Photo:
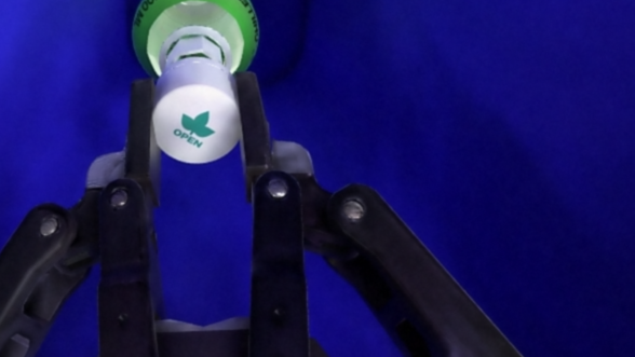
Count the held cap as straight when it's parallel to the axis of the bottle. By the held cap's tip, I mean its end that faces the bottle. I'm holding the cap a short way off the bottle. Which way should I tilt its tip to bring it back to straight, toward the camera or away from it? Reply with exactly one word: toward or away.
away
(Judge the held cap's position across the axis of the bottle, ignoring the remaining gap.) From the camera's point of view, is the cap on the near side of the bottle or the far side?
The near side.
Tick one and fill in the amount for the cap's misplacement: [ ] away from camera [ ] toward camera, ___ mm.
Toward camera, 1.9 mm
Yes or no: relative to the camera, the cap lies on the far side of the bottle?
No
